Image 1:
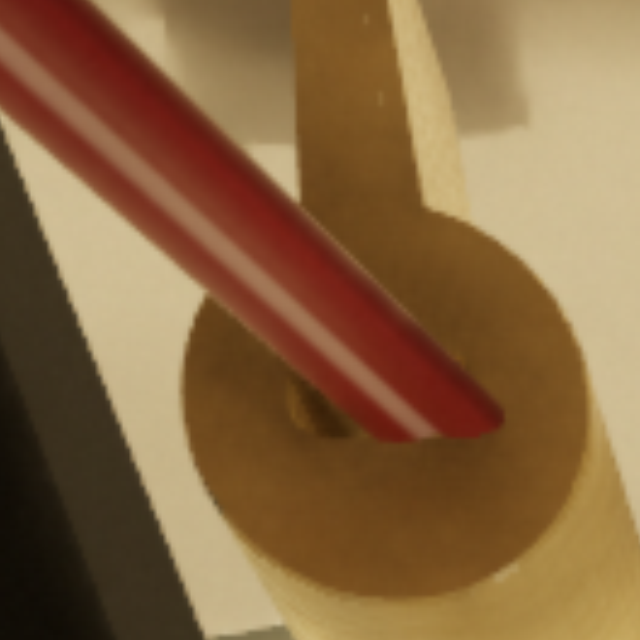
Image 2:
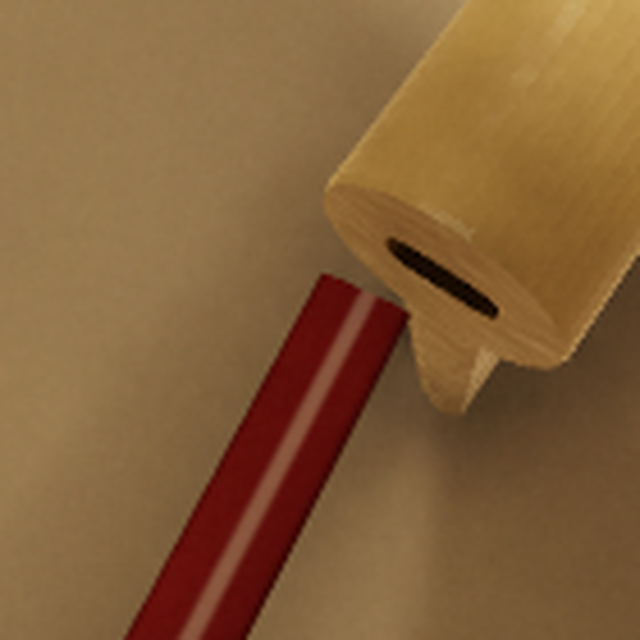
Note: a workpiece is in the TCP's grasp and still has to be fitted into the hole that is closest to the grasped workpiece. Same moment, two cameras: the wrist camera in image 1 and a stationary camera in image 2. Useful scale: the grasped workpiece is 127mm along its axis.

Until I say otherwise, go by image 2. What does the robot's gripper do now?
Swing the workpiece's tail end 8.1° left and 4.3° away from the camera, pivoting on its leading end. Move the workpiece 3.1 mm right and 2.0 mm away from the camera. Then push it straight in.
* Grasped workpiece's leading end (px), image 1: (434, 419)
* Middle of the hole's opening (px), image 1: (380, 392)
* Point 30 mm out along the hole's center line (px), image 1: (268, 143)
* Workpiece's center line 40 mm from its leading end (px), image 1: (114, 122)
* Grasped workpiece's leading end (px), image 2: (365, 295)
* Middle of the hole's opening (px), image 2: (441, 278)
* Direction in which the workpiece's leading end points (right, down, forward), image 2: [0.44, -0.79, 0.43]
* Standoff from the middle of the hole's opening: 4.3 mm
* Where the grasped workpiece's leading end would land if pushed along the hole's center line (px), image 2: (405, 239)
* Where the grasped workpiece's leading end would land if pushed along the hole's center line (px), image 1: (447, 450)
